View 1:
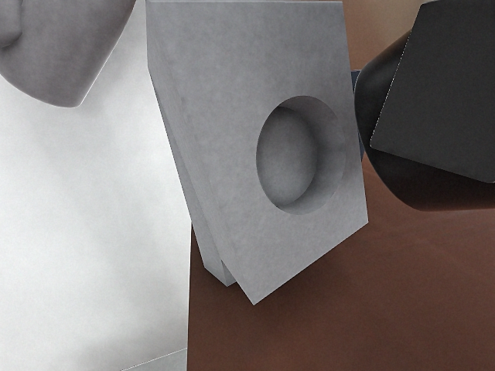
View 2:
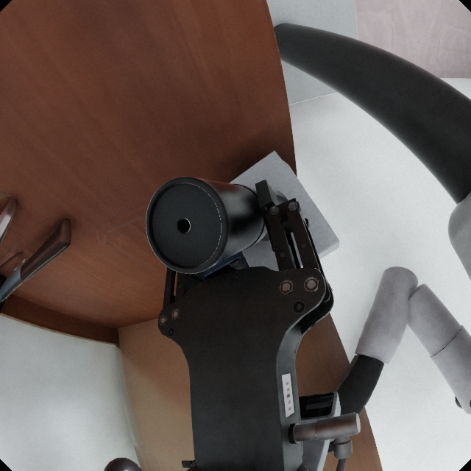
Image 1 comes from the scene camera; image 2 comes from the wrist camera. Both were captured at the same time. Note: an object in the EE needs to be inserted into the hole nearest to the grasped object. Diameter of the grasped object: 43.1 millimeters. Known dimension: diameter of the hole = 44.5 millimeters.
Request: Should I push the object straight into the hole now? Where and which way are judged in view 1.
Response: Not yet. Tilt the object's tail end 18° toward the bottom of the picture, pivoting on its leading end. Move the object 6.1 mm toward the bottom of the picture and 10.1 mm to the near side. Then guide it straight in.
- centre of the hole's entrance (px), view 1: [307, 157]
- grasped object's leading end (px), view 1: [407, 132]
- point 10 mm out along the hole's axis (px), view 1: [328, 157]
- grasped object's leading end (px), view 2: [240, 216]
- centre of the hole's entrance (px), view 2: [264, 213]
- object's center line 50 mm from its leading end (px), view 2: [208, 221]
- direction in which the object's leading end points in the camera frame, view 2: [0.34, -0.13, 0.93]
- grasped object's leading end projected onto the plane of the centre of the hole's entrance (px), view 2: [254, 224]
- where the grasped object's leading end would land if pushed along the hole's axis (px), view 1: [326, 140]
